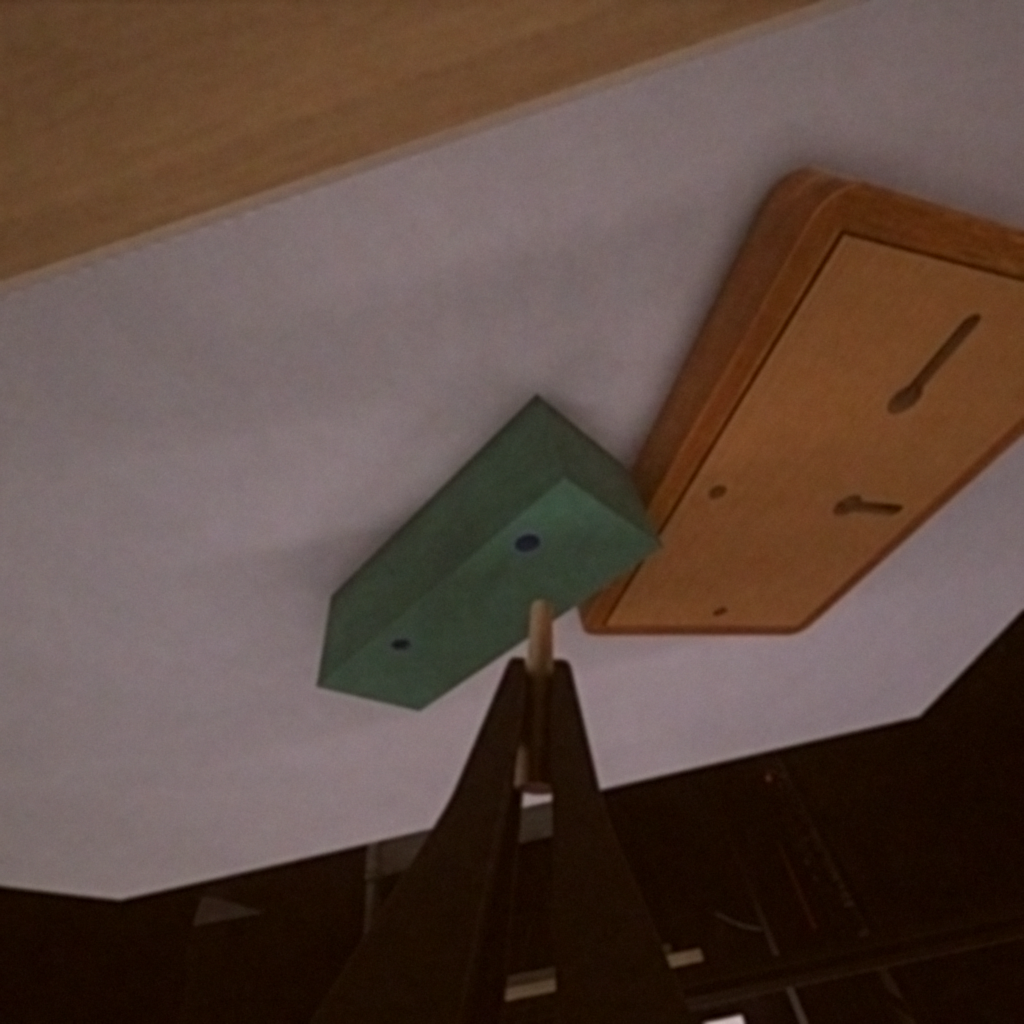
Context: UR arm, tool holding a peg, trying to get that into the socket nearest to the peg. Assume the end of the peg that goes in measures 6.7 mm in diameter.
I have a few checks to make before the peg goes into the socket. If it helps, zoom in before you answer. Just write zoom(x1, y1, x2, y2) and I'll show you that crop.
zoom(450, 490, 710, 750)
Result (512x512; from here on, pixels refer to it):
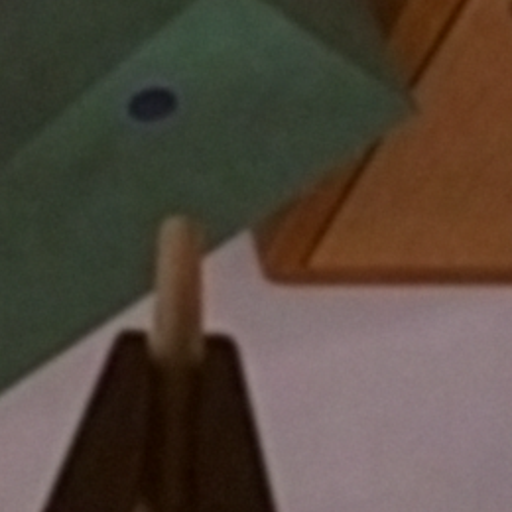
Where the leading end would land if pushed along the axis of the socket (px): (154, 105)
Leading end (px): (181, 227)
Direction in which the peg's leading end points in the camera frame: [0.08, -0.71, 0.70]
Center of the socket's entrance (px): (152, 105)
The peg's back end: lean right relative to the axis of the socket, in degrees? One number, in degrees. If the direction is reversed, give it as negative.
-12
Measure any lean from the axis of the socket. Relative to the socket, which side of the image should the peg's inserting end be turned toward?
Left
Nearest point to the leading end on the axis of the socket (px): (179, 227)
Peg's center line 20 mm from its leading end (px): (175, 381)
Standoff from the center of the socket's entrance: 20.9 mm
